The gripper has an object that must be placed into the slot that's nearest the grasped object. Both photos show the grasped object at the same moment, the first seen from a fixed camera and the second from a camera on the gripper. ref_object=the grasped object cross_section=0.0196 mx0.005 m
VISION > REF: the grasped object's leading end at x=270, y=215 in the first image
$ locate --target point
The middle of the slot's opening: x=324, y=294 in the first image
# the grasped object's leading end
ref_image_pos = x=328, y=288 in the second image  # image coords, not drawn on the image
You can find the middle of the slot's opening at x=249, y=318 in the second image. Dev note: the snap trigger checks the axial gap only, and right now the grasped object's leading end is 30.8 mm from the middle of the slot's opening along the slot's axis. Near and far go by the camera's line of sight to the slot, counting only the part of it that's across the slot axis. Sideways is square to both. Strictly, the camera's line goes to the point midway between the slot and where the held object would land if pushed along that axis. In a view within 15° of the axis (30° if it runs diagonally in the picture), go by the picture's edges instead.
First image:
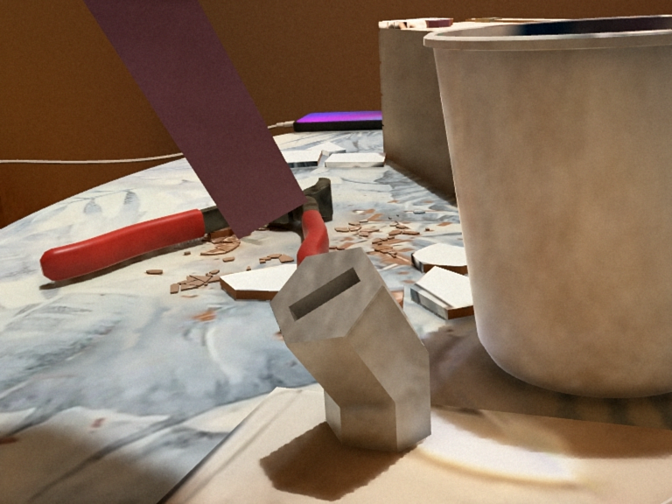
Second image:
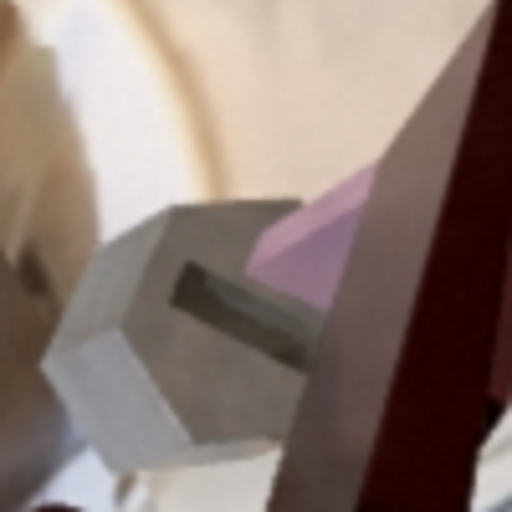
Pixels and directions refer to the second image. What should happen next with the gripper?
Swing the object's tail end 5° to the far side, pivoting on its leading end. Move the object 1 mm toward the top of the picture and 2 mm to the far side. Then push it straight in.
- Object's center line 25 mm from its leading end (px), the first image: x=224, y=137
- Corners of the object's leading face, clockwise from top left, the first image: x=234, y=229, x=302, y=191, x=308, y=201, x=238, y=239
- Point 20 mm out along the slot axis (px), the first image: x=289, y=248
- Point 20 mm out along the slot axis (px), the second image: x=307, y=292
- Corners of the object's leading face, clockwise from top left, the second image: x=261, y=233, x=410, y=303, x=394, y=343, x=244, y=273
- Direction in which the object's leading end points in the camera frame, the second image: [-0.38, 0.33, 0.87]
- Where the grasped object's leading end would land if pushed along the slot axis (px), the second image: x=236, y=328
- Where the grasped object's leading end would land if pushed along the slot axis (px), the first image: x=325, y=287
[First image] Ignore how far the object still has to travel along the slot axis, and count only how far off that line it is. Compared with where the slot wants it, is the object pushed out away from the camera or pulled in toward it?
Pushed out
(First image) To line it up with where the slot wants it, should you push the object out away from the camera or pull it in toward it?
Pull in
